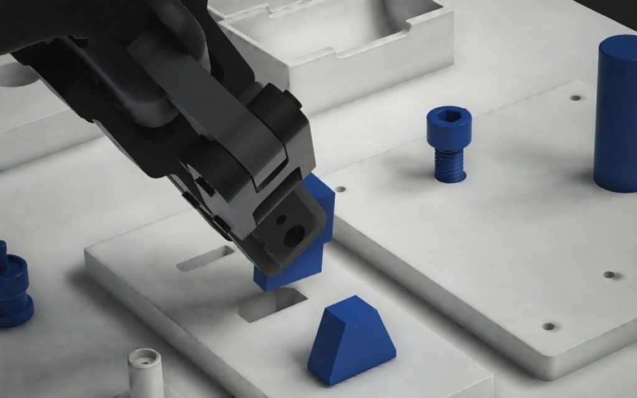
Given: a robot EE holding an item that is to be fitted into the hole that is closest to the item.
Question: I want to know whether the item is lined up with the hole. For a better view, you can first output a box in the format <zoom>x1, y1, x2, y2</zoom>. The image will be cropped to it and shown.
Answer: <zoom>180, 190, 370, 380</zoom>
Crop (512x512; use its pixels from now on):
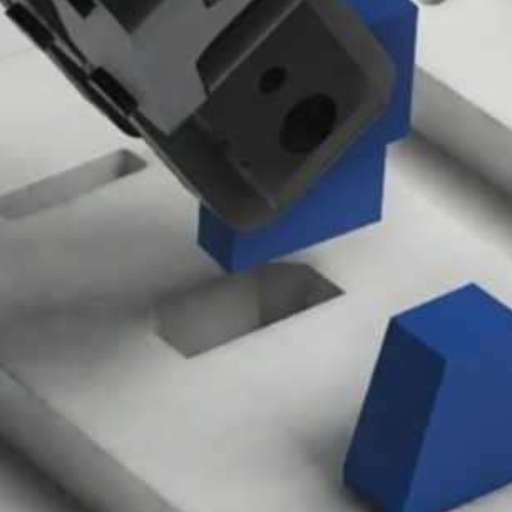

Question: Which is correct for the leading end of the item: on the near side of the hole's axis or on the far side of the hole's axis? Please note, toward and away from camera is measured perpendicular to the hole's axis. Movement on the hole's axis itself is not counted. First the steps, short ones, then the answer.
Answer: Bottom at (280, 223), hole at (237, 302)
Gap along the axis ≈ 7.3 mm
Pushed straight in, it lands at (282, 286)
Its miss has a component of 13.7 px to the far side
Scale that way ≈ 5.58 px/mm
Offset = 13.7 / 5.58 = 2.5 mm
Final answer: far side

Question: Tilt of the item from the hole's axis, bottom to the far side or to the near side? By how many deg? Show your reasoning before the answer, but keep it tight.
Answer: If it were straight, the item would be seen about 58° from end-on
It's seen about 54° from end-on
Its top leans 58 - 54 = 4° to the near side, so its bottom points to the far side
Final answer: 4° to the far side

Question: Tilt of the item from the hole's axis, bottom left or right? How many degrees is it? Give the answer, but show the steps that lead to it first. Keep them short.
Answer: Bottom at (280, 223)
10 mm back along its center line: (285, 139)
If it were straight, that would be at (276, 135)
The difference has a component of 8.3 px right
At about 10.36 px/mm, that's 8.3 / 10.36 = 0.8 mm
Its top leans asin(0.8 / 10) = 5° that way, so its bottom points left
Final answer: 5° left
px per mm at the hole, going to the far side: 5.6
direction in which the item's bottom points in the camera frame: [-0.06, 0.83, 0.56]
